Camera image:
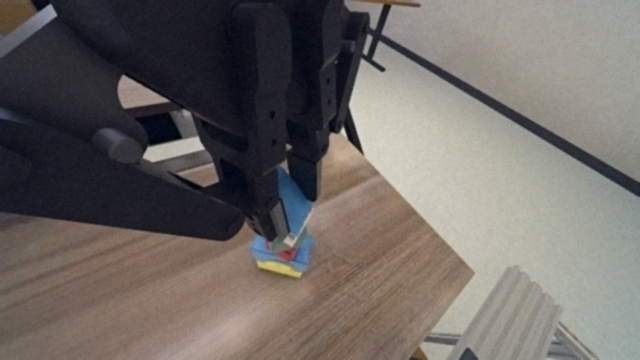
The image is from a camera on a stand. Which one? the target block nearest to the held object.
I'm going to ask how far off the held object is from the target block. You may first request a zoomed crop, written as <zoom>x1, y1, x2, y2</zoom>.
<zoom>220, 150, 330, 260</zoom>
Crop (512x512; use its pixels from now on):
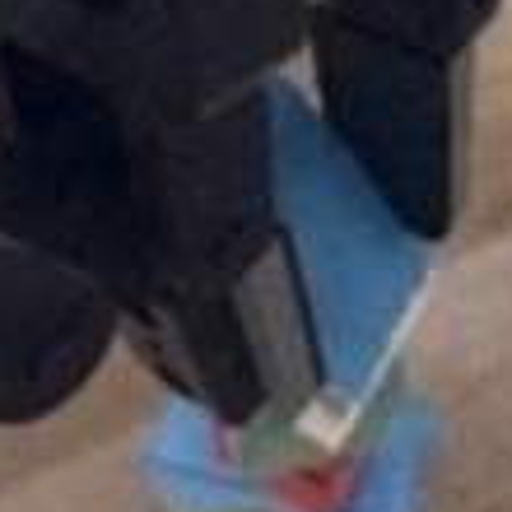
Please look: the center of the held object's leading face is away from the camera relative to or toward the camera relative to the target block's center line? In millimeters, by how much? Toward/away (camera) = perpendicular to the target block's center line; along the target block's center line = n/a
0 mm
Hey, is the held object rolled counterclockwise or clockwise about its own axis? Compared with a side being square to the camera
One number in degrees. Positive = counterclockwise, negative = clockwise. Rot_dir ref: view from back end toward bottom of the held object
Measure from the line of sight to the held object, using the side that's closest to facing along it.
-22
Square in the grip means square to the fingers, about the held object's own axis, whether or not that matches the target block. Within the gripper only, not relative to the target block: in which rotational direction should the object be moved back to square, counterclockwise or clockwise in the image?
Clockwise
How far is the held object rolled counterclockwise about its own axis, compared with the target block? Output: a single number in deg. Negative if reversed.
+6
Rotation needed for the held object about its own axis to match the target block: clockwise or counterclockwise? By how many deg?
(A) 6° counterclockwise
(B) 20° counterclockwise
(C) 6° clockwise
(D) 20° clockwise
C
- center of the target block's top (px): (315,295)
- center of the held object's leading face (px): (314,287)
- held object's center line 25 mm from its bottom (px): (321,201)
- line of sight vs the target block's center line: 27°
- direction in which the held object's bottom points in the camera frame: [-0.17, 0.60, 0.78]
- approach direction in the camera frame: [-0.18, 0.59, 0.78]
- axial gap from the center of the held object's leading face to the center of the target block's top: 3 mm
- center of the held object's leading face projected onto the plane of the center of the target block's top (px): (314,297)
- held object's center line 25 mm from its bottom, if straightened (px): (322,201)
